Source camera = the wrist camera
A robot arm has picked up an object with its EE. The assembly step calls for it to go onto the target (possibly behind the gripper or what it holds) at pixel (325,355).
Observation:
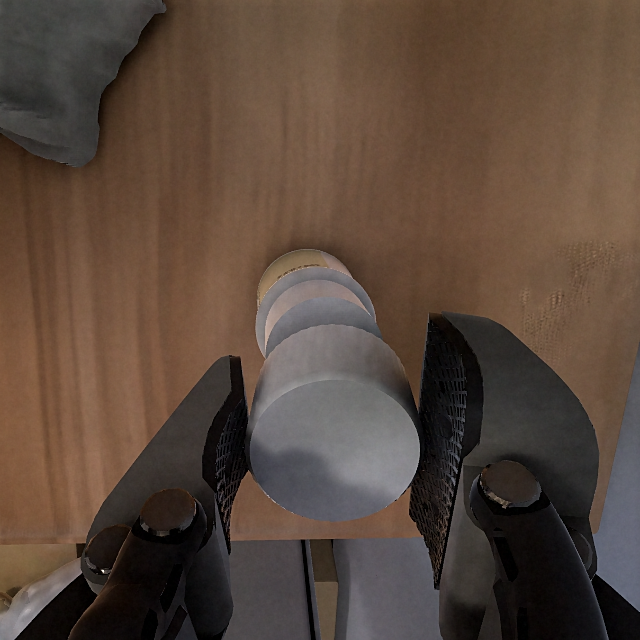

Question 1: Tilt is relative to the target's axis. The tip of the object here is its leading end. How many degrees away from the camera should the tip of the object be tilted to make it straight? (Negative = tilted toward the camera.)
5°
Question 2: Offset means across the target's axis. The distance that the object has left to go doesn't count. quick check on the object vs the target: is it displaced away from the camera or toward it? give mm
away from the camera, 4 mm
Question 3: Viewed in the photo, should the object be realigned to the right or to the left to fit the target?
Right
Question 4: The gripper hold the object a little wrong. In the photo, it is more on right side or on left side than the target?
Left side
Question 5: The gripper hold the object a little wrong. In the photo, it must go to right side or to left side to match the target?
Right side
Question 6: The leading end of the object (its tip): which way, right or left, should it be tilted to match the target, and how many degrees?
Left, 7°
